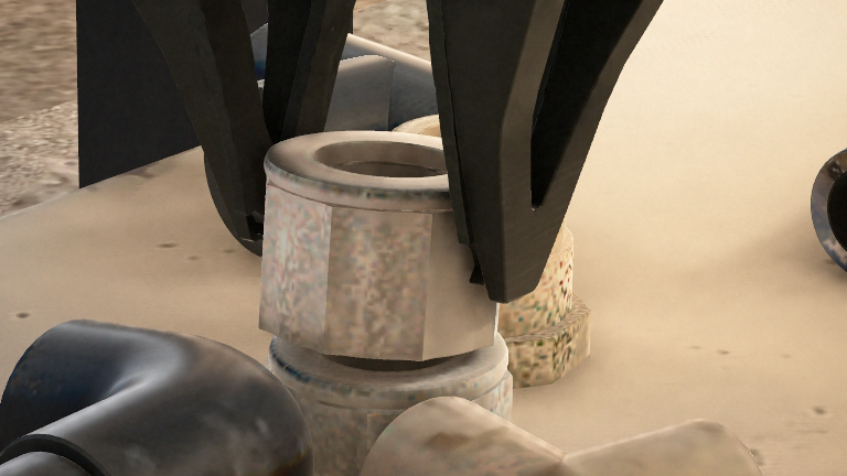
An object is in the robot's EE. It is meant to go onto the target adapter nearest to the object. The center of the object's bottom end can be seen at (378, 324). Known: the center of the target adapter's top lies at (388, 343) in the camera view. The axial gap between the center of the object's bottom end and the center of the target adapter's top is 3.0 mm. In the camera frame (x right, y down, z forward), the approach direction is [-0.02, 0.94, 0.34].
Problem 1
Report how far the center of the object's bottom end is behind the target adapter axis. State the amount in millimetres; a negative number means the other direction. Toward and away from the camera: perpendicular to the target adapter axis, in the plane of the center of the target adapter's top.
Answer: +1

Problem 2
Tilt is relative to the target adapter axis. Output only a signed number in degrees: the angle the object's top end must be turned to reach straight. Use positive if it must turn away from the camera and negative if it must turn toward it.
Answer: -5

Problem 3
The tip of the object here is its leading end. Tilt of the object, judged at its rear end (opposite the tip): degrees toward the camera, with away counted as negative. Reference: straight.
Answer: -5°

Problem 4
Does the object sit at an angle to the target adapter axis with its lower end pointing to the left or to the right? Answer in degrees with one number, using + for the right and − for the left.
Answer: -3

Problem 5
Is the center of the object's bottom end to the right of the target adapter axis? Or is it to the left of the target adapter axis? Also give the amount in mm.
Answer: left, 2 mm

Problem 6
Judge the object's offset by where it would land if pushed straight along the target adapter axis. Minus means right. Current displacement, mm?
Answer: 2 mm
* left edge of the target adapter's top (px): (267, 341)
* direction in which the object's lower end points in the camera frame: [-0.07, 0.96, 0.26]
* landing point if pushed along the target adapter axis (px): (377, 341)
